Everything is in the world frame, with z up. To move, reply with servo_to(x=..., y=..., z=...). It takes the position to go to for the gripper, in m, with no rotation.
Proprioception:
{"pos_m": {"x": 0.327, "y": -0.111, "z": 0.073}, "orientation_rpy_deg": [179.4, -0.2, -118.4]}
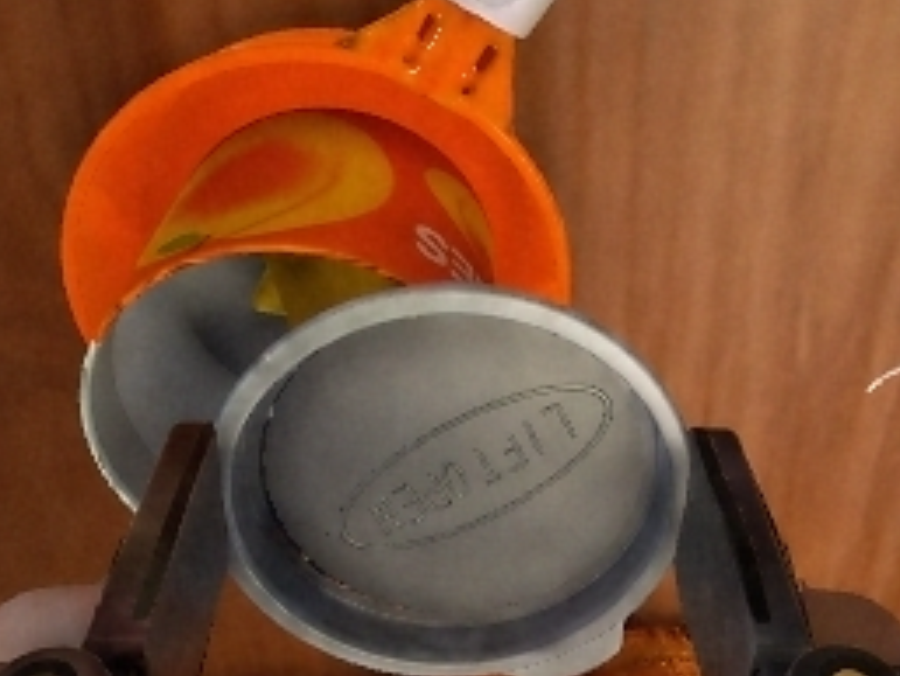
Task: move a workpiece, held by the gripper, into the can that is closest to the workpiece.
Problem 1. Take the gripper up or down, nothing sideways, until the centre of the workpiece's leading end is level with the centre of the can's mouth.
servo_to(x=0.327, y=-0.111, z=0.062)
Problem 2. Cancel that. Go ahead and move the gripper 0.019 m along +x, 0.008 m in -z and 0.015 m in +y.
servo_to(x=0.346, y=-0.096, z=0.065)
